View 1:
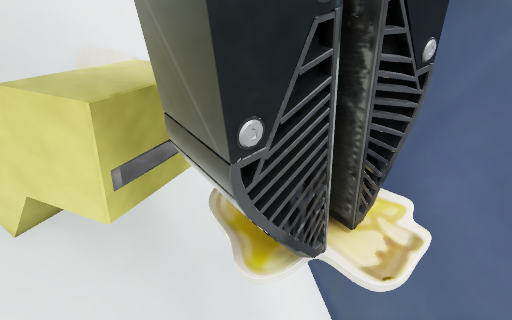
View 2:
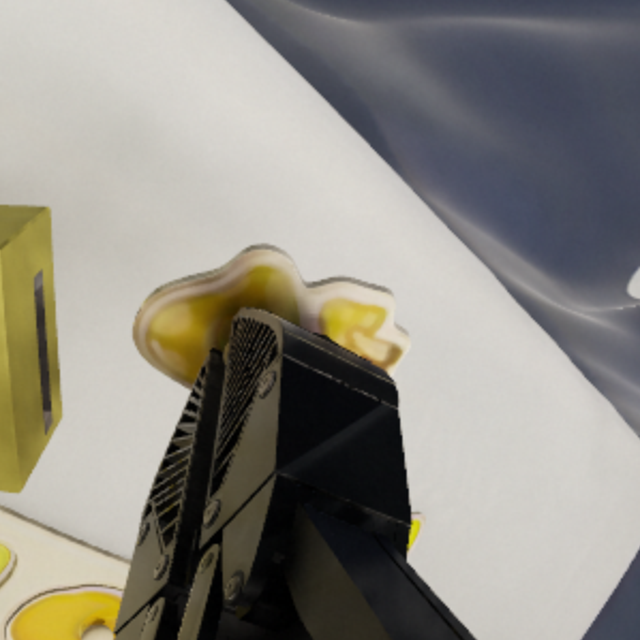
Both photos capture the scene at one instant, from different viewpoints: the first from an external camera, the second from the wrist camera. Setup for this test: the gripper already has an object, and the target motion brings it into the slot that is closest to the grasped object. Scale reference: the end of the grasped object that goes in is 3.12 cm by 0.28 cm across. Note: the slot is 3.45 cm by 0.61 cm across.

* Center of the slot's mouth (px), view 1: [157, 155]
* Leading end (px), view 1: [213, 192]
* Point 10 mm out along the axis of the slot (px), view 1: [182, 161]
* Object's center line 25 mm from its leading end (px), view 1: [282, 207]
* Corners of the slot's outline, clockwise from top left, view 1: [119, 167], [185, 131], [186, 146], [122, 185]
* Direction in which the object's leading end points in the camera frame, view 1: [-0.92, -0.16, 0.35]
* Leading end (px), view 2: [133, 332]
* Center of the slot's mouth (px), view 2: [43, 354]
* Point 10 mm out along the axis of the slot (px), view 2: [83, 357]
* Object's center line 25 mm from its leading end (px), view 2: [234, 336]
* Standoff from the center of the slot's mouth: 20.1 mm
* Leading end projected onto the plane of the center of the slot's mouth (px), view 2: [54, 327]
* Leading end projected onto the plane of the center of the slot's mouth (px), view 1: [165, 179]
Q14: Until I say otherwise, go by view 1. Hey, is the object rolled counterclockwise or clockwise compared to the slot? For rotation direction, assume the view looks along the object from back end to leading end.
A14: Counterclockwise
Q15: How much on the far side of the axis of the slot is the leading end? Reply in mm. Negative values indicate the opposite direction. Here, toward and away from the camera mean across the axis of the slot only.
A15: 8.1
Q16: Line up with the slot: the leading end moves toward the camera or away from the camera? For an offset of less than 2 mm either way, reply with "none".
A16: Toward
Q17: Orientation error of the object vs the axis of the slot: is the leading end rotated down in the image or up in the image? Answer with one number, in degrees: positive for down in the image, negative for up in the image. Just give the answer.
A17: 2
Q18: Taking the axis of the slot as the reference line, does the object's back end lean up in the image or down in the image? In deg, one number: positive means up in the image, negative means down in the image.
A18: 2
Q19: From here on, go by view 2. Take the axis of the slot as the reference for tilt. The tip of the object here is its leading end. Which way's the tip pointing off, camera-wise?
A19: Away from the camera.
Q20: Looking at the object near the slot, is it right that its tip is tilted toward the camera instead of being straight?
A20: No
